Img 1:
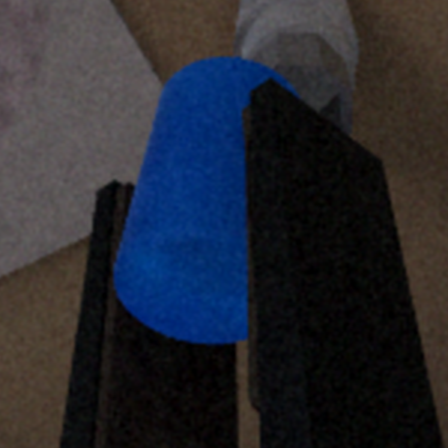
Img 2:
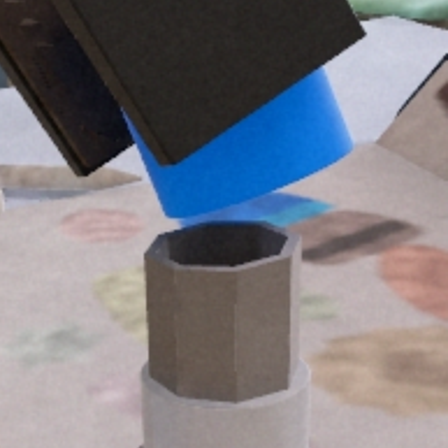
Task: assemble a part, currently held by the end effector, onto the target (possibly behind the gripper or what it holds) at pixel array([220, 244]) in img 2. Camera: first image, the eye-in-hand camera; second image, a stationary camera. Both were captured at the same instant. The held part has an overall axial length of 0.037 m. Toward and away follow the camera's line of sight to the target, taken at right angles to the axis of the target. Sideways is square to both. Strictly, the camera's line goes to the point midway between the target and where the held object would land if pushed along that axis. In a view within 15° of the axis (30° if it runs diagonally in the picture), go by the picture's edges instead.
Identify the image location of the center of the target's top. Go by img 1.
[299, 115]
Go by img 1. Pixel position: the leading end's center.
[231, 114]
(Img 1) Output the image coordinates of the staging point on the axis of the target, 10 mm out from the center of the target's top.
[301, 137]
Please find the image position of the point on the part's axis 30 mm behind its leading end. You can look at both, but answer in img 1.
[207, 254]
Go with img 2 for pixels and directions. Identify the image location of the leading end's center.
[255, 182]
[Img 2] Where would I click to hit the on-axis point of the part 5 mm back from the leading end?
[242, 149]
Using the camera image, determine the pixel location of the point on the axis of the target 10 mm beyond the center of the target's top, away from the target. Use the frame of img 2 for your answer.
[220, 173]
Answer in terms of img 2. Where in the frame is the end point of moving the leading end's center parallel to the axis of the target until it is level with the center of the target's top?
[255, 215]
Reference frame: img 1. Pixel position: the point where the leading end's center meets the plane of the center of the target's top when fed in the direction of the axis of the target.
[233, 104]
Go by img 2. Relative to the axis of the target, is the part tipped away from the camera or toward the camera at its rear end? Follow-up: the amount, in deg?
Away, 9°
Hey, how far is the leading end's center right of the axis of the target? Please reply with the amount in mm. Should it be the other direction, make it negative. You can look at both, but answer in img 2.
4.2
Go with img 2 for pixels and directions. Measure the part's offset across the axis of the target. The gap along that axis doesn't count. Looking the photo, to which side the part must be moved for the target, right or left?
Left
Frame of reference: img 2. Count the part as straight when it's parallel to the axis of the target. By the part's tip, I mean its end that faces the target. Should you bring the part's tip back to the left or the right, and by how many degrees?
The left, 19°
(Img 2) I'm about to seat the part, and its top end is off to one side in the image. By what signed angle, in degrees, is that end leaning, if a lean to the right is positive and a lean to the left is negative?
-19°
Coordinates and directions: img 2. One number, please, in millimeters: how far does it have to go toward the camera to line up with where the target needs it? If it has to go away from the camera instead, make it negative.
+10.6 mm
